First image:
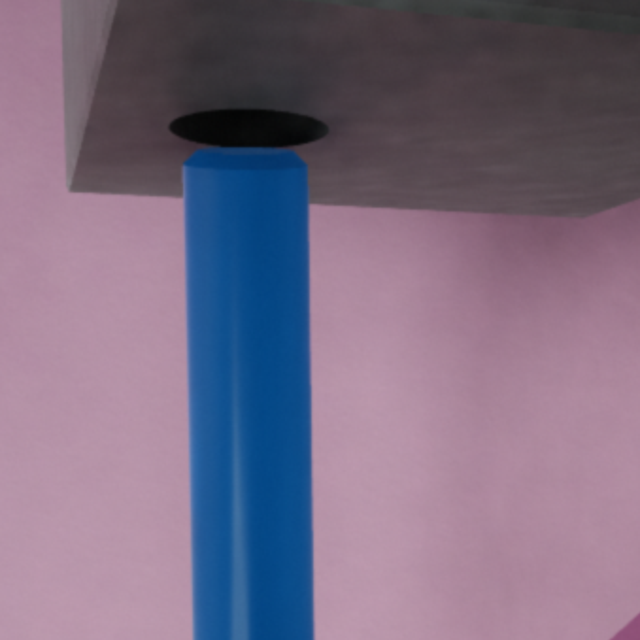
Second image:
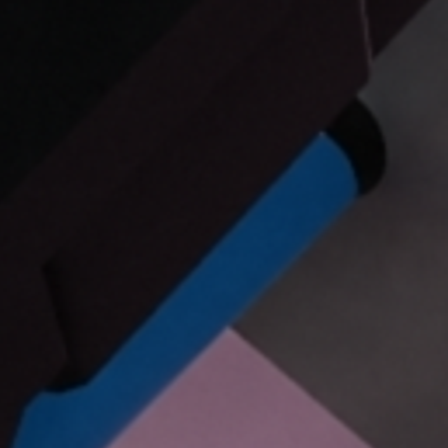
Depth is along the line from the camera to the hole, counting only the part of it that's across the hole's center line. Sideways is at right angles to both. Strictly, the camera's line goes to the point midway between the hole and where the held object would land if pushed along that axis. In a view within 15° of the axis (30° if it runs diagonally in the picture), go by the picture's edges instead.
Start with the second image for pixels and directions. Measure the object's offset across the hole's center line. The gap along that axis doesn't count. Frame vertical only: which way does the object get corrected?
Toward the top
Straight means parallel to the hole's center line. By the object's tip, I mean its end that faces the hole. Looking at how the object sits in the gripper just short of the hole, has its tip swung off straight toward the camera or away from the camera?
Its tip has swung 13° toward the camera.
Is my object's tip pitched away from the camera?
No.
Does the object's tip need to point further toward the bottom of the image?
Yes
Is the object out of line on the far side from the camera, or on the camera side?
On the far side from the camera, 1.4 mm.
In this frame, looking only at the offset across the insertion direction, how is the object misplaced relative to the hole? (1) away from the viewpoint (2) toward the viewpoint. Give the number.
1
